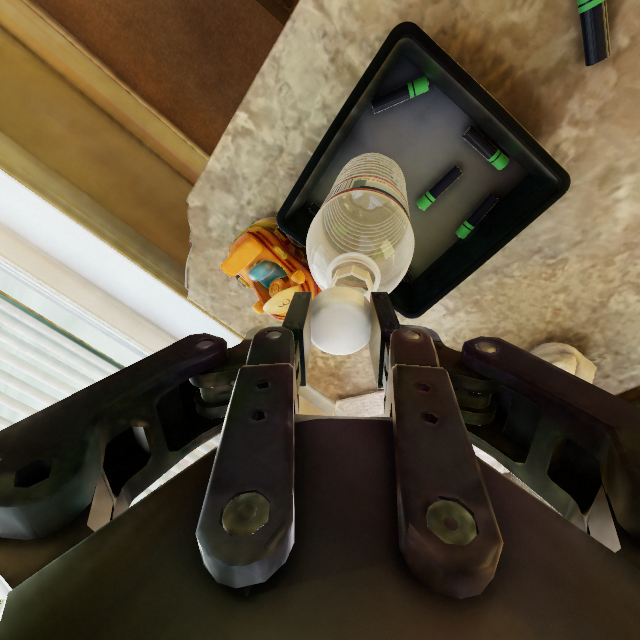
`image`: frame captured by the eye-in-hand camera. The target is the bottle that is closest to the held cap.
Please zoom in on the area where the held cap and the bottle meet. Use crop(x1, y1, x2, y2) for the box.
crop(270, 240, 410, 380)
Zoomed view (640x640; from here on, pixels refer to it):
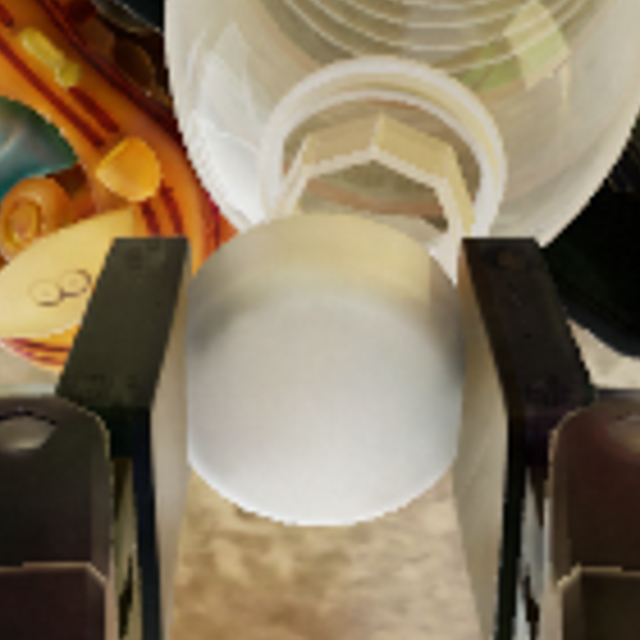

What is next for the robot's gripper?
Swing the held cap's tail end 7 deg to the left and 5 deg further from the camera, pivoting on its leading end. Shift the held cap 3 mm to the right and 5 mm further from the camera. Then push it straight on.
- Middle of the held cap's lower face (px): (319,344)
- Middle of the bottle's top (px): (367,237)
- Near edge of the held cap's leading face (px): (344,212)
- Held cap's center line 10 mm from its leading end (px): (320,405)
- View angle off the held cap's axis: 31 deg
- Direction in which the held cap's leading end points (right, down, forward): [0.04, -0.53, 0.85]
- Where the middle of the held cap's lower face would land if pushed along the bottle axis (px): (352,195)
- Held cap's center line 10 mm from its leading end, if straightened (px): (305,411)
